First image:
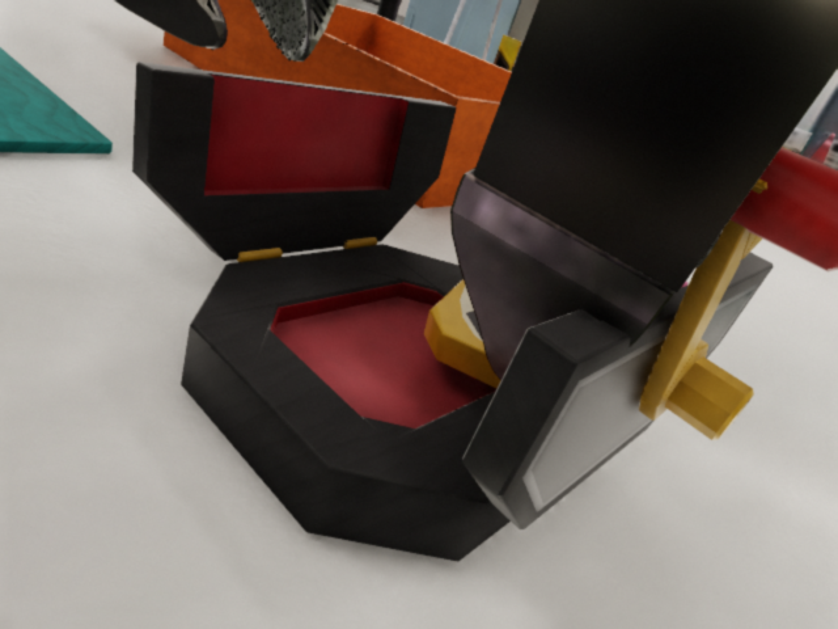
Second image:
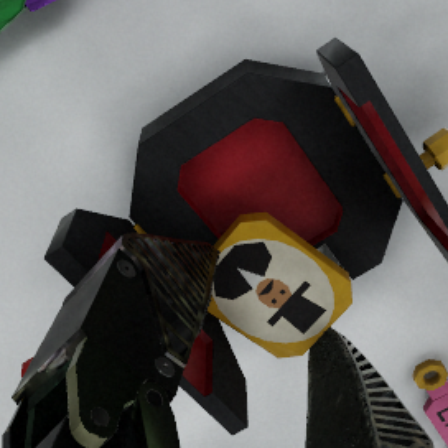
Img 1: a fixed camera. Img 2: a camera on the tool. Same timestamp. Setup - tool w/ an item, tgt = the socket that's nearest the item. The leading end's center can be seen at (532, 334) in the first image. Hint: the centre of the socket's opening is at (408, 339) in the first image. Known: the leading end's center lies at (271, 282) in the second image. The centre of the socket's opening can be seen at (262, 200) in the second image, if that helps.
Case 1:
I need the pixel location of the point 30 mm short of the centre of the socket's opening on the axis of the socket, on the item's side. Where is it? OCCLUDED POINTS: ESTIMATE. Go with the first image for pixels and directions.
(454, 208)
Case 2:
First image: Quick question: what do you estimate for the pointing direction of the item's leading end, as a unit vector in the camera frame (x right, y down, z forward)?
[-0.19, 0.82, 0.55]
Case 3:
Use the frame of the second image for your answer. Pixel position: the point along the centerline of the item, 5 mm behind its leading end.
(272, 289)
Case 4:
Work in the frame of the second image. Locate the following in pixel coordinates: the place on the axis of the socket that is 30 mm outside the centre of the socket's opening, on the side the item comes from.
(271, 252)
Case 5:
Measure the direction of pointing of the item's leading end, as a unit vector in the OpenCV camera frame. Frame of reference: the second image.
[-0.07, -0.34, 0.94]
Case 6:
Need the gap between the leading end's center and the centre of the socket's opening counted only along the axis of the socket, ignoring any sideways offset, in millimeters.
4.3 mm
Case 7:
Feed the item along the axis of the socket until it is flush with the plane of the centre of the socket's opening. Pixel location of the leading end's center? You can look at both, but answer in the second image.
(270, 274)
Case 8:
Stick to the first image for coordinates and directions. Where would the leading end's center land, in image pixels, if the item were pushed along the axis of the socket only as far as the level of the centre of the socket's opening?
(525, 349)
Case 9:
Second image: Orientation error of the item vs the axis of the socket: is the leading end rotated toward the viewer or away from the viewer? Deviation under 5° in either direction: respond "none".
Away
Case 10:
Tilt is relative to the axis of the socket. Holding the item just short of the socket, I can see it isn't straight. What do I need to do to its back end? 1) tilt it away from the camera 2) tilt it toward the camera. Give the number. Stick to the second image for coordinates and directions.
1
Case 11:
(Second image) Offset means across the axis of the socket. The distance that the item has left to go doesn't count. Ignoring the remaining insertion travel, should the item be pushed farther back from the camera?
No.
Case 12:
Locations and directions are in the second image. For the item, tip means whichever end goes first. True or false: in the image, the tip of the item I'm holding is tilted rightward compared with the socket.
True
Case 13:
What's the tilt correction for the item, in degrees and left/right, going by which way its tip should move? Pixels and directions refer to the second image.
1.9° left
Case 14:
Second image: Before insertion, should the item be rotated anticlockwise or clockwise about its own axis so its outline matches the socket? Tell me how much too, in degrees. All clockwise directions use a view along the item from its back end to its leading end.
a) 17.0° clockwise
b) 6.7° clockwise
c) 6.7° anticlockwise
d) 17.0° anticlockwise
a
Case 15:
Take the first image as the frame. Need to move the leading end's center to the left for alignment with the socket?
Yes
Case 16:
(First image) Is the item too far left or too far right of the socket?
right
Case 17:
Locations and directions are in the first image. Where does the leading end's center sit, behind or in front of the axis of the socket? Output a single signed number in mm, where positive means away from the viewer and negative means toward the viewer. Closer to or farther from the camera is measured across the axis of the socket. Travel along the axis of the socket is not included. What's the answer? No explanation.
16.4
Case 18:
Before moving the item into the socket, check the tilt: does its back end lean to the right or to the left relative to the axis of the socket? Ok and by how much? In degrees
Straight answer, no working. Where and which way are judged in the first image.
Left, 5.0°
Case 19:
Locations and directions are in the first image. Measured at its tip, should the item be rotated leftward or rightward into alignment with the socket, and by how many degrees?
Leftward, 5.0°
